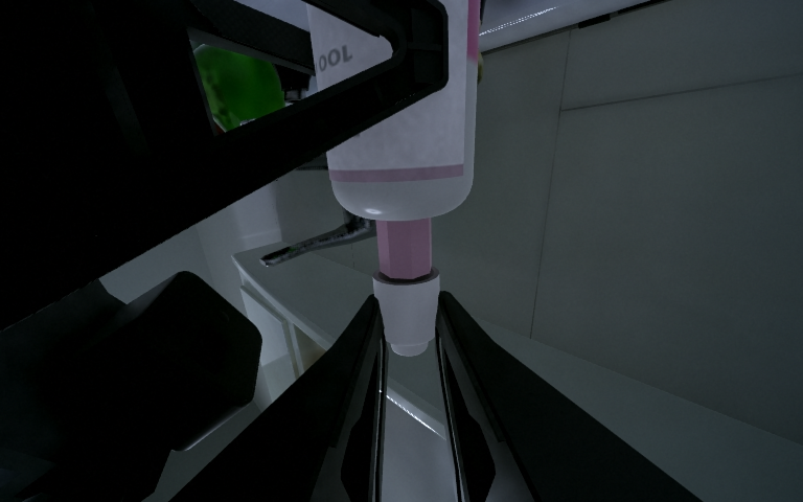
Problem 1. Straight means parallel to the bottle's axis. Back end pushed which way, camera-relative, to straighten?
Away from the camera.
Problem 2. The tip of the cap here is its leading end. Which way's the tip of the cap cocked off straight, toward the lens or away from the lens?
Away
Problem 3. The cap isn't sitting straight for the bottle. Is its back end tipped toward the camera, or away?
Toward
